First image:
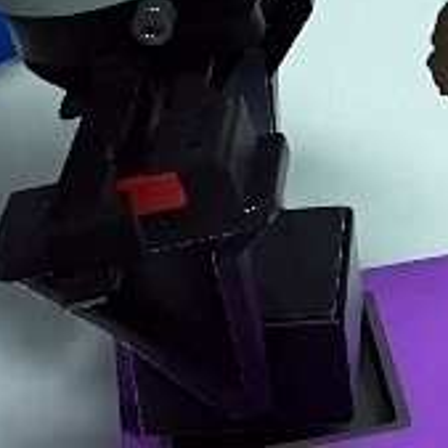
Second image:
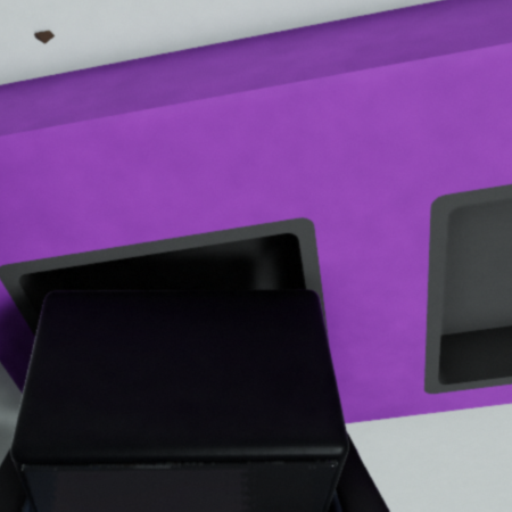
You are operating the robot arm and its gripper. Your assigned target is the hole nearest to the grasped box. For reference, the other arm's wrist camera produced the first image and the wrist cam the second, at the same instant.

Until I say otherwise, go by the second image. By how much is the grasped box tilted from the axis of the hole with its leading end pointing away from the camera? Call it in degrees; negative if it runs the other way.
-1
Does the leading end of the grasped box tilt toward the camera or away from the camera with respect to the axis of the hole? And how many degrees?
1 degree toward
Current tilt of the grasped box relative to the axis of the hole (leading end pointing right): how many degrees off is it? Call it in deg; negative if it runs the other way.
0
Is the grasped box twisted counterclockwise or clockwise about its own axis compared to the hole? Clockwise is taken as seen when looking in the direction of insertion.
clockwise
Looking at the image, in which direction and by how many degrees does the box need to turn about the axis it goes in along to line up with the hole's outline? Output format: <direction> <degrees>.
counterclockwise 12
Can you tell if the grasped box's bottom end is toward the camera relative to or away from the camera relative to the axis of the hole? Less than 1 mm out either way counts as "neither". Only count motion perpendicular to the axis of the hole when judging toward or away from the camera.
away
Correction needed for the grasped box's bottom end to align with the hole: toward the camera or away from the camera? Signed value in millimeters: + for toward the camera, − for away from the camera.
4
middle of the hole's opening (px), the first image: (275, 375)
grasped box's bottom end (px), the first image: (257, 367)
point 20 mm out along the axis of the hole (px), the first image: (269, 307)
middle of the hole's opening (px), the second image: (185, 344)
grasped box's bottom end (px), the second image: (183, 367)
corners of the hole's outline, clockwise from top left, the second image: (14, 275), (297, 231), (322, 400), (103, 428)
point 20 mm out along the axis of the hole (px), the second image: (184, 440)
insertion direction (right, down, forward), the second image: [-0.02, -0.63, 0.78]
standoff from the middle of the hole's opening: 2 mm
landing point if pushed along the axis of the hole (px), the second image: (183, 357)
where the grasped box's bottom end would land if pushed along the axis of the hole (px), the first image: (258, 375)
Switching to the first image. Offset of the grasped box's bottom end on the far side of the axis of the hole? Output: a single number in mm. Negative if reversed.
1
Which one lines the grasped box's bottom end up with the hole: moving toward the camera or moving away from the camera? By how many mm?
1 mm toward
